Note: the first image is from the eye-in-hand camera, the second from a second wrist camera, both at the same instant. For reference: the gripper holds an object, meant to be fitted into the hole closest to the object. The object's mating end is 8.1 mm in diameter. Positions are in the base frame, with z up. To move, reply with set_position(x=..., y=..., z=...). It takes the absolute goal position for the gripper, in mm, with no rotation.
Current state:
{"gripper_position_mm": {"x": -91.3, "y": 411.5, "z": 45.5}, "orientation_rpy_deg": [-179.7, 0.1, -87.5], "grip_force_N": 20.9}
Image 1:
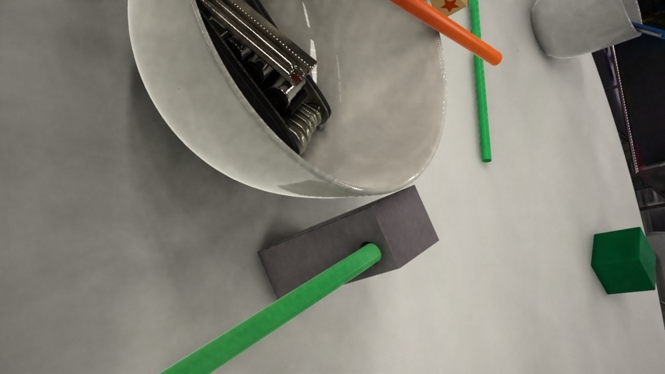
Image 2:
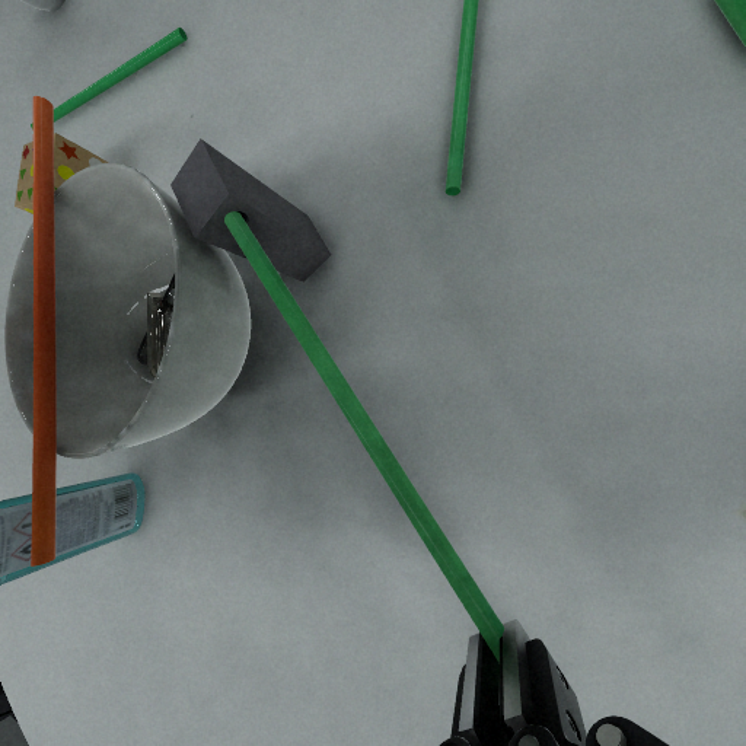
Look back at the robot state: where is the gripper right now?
{"x": -91.3, "y": 411.5, "z": 45.5}
